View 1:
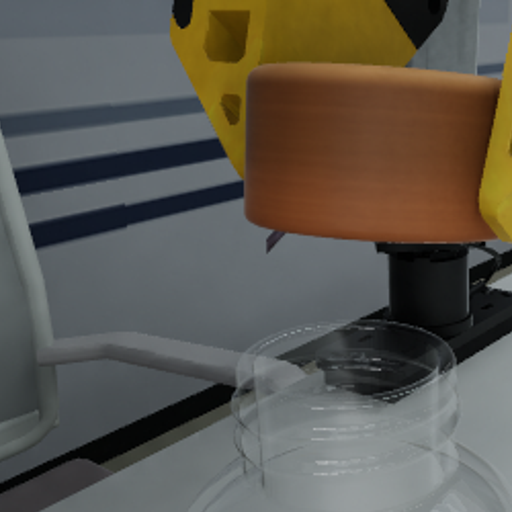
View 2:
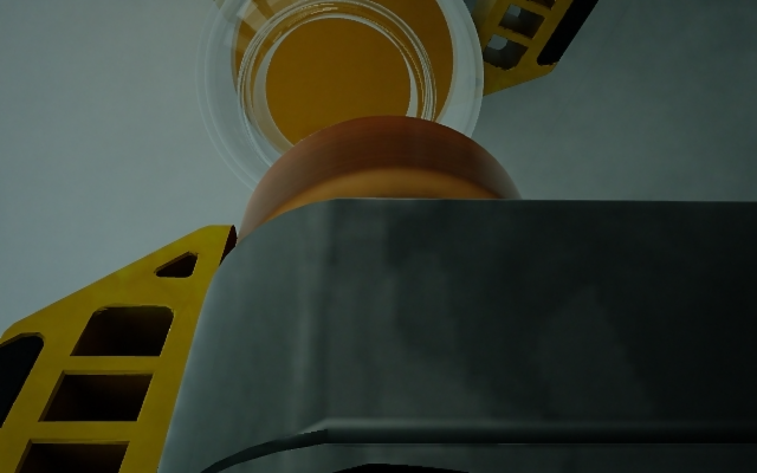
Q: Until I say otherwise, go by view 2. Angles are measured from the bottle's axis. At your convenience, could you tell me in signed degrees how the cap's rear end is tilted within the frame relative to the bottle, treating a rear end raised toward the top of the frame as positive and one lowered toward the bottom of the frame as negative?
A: -9.0°
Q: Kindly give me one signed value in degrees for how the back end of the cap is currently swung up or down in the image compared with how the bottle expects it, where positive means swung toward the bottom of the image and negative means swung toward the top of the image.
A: +9.0°
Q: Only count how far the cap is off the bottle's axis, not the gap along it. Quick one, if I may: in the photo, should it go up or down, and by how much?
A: Up, 23 mm
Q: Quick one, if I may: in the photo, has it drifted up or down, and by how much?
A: Down, 23 mm
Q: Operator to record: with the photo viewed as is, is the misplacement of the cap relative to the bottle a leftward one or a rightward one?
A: Rightward
